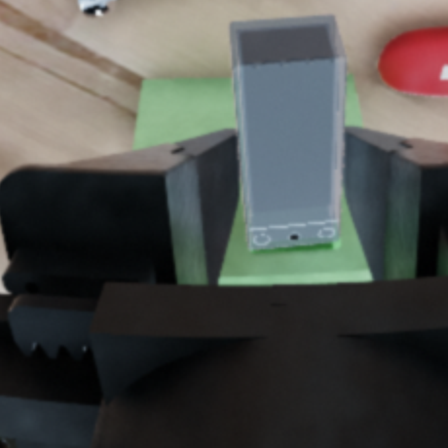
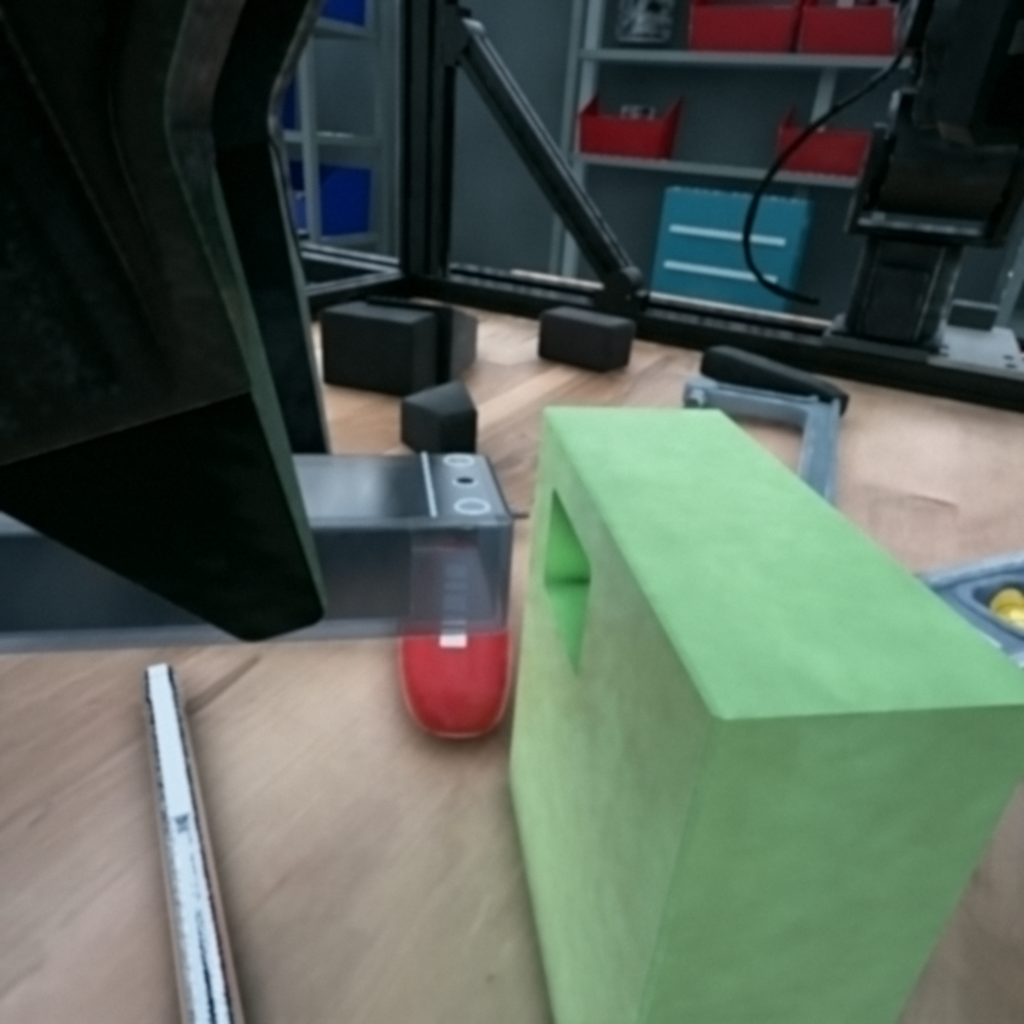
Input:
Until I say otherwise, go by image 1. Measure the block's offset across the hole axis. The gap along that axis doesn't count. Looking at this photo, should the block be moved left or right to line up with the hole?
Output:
It should be moved right.
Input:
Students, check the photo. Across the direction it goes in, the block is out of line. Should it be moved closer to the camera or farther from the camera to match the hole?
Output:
Farther
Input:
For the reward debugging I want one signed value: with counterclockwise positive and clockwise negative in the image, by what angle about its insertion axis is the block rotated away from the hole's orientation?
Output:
3°
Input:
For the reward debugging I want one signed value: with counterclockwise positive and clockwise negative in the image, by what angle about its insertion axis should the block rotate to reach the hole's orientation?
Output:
-3°
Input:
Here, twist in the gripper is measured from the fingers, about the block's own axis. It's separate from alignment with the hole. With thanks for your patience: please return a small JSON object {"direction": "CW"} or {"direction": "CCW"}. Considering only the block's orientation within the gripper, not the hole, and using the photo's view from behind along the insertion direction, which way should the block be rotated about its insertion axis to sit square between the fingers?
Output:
{"direction": "CW"}
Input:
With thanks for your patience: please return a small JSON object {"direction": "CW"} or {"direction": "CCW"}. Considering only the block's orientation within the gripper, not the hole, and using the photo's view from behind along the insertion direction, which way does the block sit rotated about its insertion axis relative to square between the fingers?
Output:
{"direction": "CCW"}
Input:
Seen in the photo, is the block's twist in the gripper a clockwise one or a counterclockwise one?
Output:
It's a counterclockwise twist.
